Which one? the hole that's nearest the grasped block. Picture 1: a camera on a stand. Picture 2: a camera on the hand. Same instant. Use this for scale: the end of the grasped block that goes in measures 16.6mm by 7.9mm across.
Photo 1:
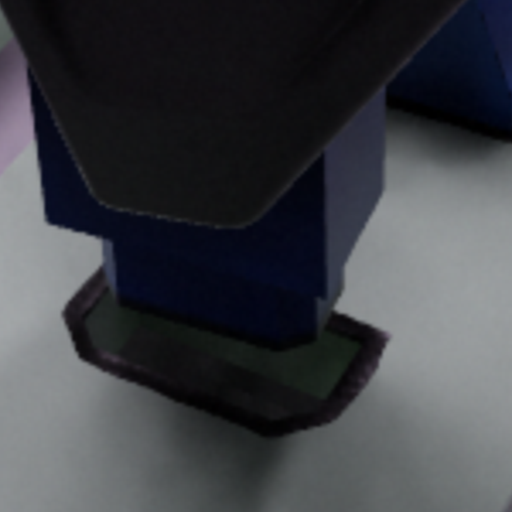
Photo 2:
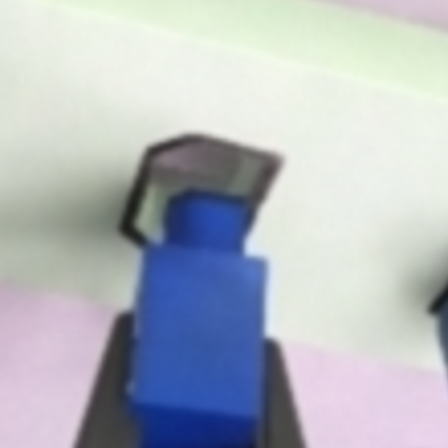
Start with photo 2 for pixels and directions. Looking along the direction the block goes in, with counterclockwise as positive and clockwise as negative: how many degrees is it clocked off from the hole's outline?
6°
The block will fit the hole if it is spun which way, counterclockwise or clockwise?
clockwise
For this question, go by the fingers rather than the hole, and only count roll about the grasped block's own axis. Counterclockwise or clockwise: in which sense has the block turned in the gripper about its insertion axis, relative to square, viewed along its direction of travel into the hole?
Counterclockwise
